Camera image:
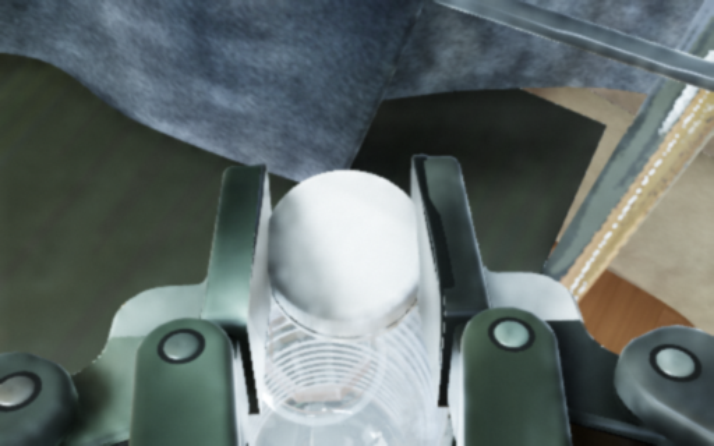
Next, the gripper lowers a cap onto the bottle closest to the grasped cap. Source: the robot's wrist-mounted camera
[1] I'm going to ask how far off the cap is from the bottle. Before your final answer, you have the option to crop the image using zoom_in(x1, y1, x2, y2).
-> zoom_in(220, 166, 500, 446)
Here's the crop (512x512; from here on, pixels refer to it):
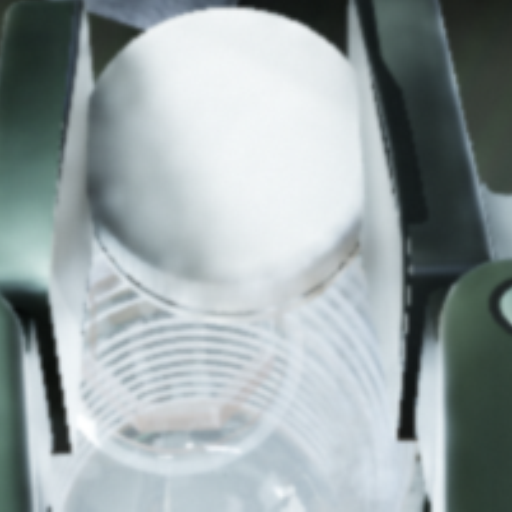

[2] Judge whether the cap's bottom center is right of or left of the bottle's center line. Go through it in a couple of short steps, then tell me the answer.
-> Bottom at (230, 184), bottle at (175, 316)
Gap along the axis ≈ 21.9 mm
Pushed straight on, it lands at (230, 258)
Its miss has a component of 58.0 px right
Scale that way ≈ 9.02 px/mm
Offset = 58.0 / 9.02 = 6.4 mm
Final answer: Right

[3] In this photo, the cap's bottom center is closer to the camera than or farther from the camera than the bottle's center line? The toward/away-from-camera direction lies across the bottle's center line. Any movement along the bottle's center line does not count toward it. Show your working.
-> Bottom at (230, 184), bottle at (175, 316)
Gap along the axis ≈ 21.9 mm
Pushed straight on, it lands at (230, 258)
Its miss has a component of 54.9 px farther from the camera
Scale that way ≈ 8.65 px/mm
Offset = 54.9 / 8.65 = 6.3 mm
Final answer: Farther
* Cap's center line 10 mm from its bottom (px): (228, 144)
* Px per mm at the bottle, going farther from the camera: 8.8
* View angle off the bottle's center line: 17°
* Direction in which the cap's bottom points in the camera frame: [0.01, 0.42, 0.91]
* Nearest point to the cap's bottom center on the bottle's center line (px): (167, 249)
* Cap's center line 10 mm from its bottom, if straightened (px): (231, 144)
